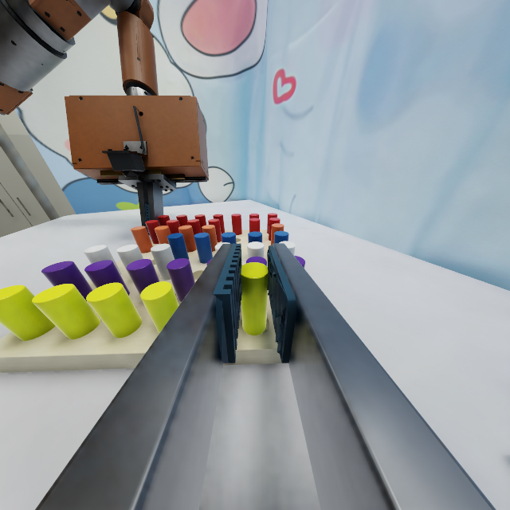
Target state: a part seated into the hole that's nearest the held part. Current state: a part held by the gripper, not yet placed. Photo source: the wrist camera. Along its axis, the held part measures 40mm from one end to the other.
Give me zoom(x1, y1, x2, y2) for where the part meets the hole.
zoom(210, 250, 310, 350)
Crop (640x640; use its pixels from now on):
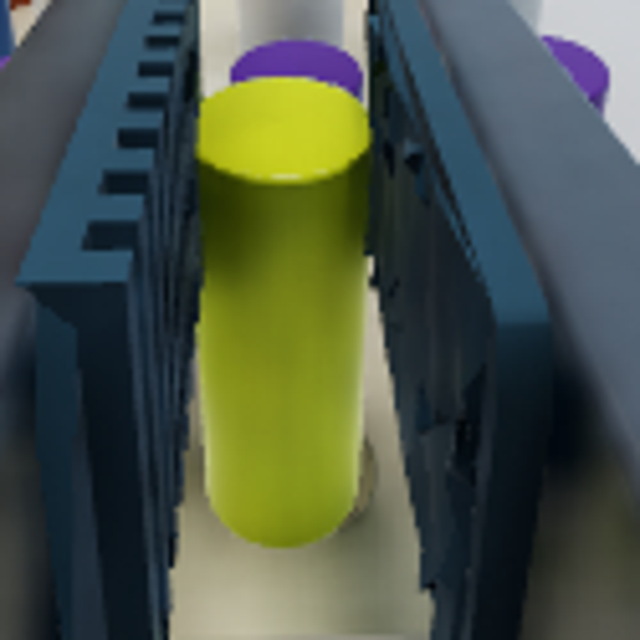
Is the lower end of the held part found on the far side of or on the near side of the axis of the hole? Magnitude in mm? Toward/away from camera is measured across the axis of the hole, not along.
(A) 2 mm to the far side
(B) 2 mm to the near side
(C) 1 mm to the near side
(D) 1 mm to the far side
B
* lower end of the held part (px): (282,480)
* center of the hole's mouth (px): (302,467)
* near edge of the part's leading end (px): (282,552)
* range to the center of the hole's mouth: 10.2 cm
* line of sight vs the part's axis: 37°
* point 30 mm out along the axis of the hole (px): (300,224)
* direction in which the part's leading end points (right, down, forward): [0.00, 0.89, 0.46]
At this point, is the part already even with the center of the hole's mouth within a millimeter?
yes
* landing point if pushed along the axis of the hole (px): (282,483)
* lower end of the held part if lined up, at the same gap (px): (302,464)
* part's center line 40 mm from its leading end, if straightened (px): (275,131)
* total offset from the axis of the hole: 3 mm
